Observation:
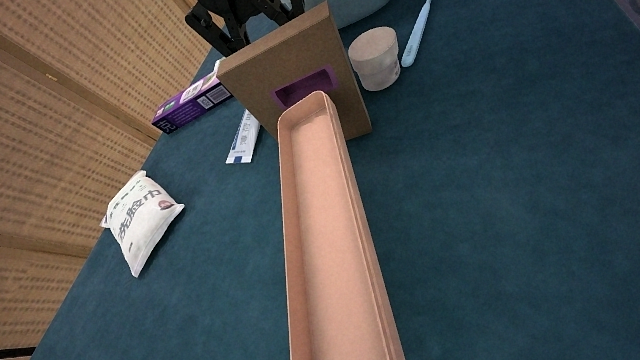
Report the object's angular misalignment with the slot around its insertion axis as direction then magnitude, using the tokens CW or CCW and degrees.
CCW 8
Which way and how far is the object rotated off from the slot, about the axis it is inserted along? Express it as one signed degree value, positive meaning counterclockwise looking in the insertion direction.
+8°
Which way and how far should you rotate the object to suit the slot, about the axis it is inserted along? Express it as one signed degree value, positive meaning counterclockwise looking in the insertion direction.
-8°
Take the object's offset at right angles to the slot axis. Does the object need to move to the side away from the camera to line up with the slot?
No
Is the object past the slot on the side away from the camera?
Yes
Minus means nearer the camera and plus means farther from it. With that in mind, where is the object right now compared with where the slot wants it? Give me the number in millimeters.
+4.5 mm
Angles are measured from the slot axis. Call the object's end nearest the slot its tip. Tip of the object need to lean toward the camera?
Yes
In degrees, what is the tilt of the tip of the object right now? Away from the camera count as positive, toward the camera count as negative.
+2°
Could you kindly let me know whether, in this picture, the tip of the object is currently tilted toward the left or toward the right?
The tip is tilted toward the left.
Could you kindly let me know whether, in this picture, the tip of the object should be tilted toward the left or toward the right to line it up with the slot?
The tip should be tilted toward the right.
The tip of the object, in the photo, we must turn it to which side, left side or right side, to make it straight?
right
